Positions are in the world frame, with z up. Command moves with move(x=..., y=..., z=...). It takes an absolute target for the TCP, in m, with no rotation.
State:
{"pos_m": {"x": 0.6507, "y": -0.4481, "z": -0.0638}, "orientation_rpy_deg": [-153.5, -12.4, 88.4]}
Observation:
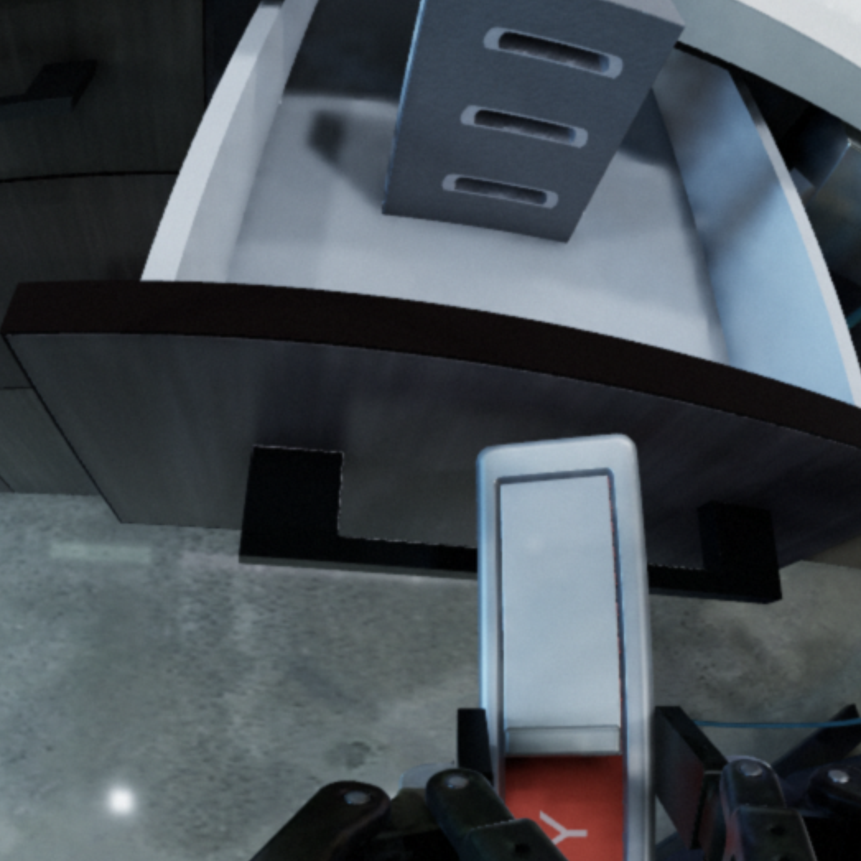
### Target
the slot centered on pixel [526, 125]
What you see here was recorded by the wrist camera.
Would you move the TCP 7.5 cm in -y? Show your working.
Now at {"x": 0.6507, "y": -0.4481, "z": -0.0638}
Move by {"x": 0.0000, "y": -0.0750, "z": 0.0000}
x: 0.6507 + 0.0000 = 0.6507
y: -0.4481 - 0.0750 = -0.5231
z: -0.0638 + 0.0000 = -0.0638
=> move(x=0.6507, y=-0.5231, z=-0.0638)
